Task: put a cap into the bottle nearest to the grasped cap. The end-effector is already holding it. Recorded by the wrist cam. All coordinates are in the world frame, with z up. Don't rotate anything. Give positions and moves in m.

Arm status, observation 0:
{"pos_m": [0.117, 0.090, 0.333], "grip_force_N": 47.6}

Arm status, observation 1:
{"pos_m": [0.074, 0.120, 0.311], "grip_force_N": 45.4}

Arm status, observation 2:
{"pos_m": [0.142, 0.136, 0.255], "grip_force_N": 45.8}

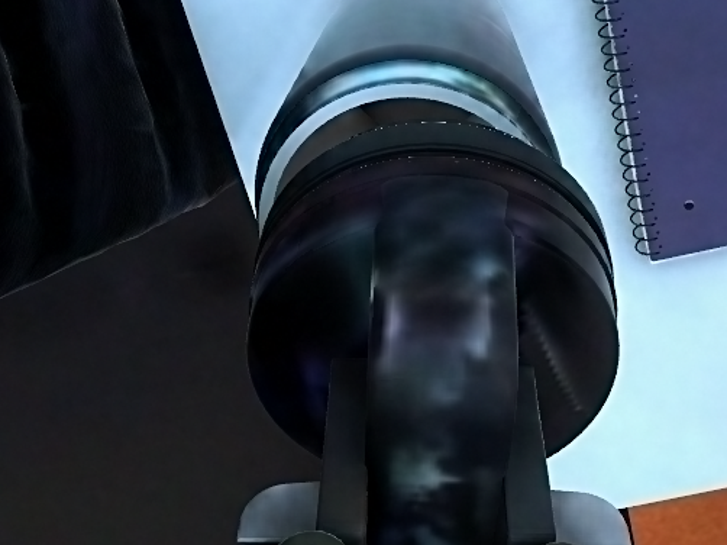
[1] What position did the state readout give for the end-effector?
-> [0.142, 0.136, 0.255]

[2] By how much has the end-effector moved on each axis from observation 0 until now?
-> [0.025, 0.046, -0.078]
